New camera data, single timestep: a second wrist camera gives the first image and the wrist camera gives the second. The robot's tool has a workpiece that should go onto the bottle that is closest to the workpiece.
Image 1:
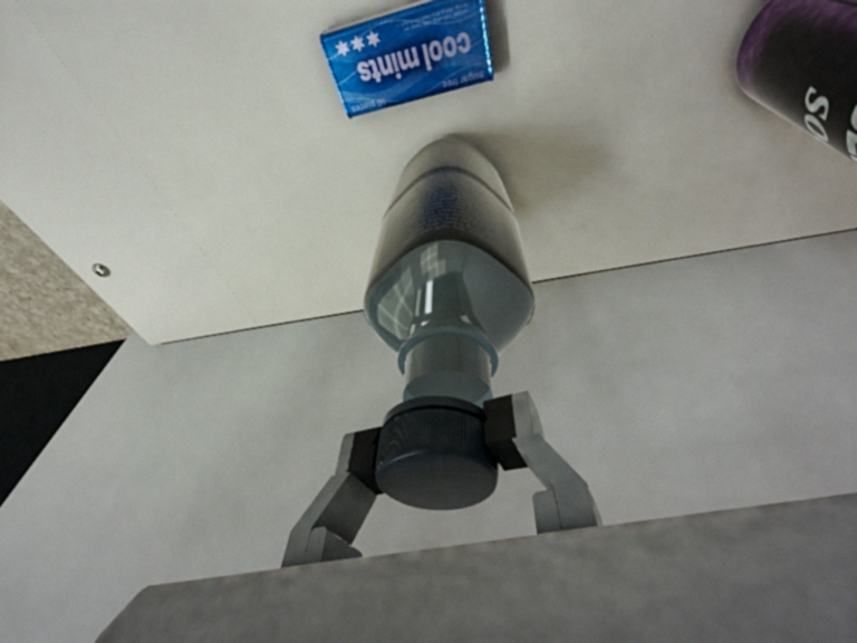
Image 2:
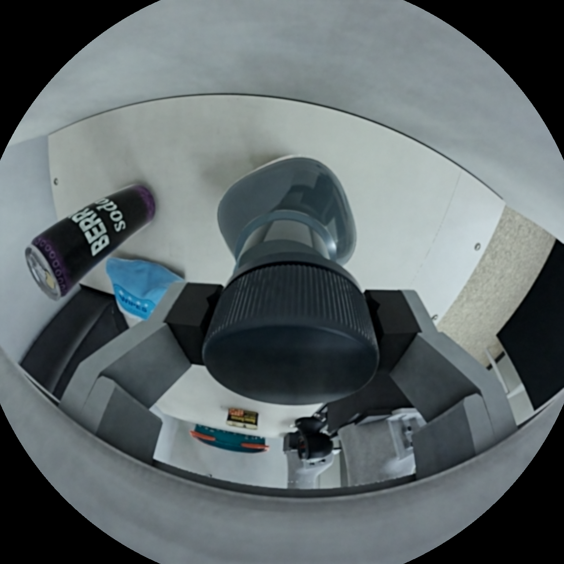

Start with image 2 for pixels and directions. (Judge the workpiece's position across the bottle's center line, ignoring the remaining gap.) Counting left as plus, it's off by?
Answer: -3 mm

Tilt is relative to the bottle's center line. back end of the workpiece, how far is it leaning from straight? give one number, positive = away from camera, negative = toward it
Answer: +2°

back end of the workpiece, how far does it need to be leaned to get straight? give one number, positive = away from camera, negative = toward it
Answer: -2°

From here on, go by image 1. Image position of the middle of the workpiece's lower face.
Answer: (438, 431)

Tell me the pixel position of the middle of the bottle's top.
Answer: (447, 399)

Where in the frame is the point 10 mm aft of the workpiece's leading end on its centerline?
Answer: (437, 458)

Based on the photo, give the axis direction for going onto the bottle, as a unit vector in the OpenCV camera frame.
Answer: [0.03, -0.70, 0.72]

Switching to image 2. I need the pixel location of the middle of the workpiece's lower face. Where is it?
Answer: (292, 315)

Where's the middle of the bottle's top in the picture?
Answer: (282, 287)

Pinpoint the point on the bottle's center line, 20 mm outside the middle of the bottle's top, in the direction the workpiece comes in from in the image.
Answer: (277, 336)

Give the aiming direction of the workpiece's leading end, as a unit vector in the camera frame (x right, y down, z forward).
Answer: [0.06, -0.62, 0.78]

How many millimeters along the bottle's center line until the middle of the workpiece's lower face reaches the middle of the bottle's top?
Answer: 12 mm

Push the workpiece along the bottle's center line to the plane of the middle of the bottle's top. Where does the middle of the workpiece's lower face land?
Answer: (293, 287)

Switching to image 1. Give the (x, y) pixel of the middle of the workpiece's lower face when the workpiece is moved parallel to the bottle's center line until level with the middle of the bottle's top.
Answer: (438, 401)
